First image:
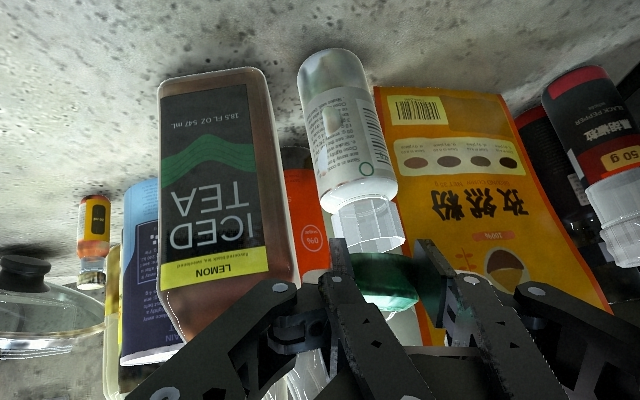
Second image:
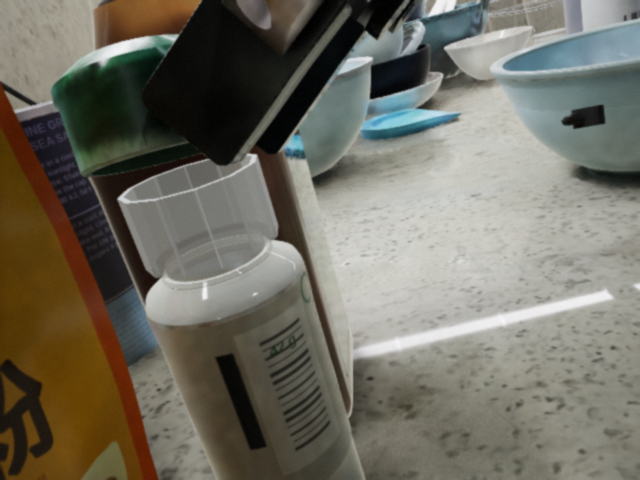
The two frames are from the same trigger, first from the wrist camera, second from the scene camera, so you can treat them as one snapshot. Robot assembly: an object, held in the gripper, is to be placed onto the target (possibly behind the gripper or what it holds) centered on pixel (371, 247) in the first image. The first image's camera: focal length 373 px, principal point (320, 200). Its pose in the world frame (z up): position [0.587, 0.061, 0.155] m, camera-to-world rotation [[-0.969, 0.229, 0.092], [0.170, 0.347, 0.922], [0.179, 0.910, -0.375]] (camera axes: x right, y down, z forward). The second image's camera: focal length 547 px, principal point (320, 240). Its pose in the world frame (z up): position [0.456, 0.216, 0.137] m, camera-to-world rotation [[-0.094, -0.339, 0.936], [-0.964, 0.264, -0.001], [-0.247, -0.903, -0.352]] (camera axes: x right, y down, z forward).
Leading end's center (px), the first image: (374, 260)
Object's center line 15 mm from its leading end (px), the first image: (374, 291)
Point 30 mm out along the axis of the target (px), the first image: (386, 310)
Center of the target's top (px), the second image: (189, 176)
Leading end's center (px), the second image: (170, 156)
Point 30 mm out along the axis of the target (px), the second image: (143, 44)
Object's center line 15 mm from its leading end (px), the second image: (149, 92)
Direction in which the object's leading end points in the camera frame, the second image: [0.27, 0.95, 0.13]
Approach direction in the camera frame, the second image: [0.25, 0.90, 0.35]
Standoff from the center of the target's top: 5.6 mm
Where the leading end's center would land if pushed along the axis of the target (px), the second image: (178, 179)
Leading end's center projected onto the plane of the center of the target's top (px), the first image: (371, 249)

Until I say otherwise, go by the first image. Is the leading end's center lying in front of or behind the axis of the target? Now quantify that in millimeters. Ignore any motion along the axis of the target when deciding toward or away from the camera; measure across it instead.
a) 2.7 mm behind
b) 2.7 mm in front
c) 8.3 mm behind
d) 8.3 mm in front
a

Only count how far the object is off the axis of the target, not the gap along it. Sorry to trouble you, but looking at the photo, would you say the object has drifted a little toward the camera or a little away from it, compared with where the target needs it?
away

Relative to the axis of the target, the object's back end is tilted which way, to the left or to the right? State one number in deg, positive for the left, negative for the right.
13

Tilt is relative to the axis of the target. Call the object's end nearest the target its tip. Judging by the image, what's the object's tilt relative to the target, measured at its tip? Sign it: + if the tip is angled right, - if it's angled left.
13°

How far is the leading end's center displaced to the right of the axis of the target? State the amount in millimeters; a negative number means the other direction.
0.1

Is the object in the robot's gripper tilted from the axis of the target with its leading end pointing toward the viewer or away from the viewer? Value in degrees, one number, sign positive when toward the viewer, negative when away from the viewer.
1

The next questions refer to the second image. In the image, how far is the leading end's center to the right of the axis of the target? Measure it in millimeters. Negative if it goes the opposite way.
-2.6

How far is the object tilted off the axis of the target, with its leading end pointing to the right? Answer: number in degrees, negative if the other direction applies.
-2
